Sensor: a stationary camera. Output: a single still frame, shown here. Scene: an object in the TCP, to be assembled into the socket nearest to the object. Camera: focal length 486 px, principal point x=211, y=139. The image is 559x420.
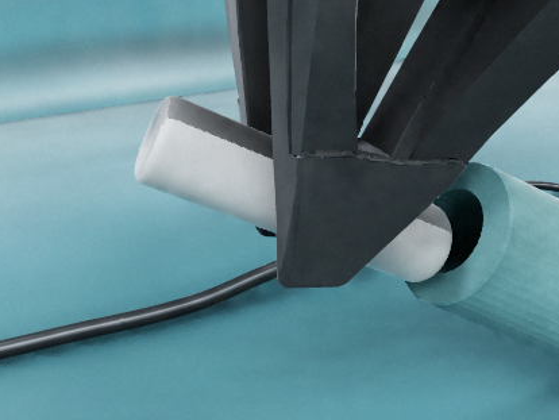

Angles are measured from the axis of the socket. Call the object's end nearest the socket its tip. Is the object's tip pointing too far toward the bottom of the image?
No
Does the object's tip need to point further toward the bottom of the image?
Yes
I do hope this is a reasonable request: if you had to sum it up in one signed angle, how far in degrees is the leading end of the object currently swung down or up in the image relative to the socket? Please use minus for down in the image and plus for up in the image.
+2°
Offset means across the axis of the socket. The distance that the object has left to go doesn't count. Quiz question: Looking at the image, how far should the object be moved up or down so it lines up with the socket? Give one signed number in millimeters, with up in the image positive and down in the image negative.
+4 mm
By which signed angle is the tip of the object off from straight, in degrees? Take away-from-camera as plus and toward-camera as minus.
+6°
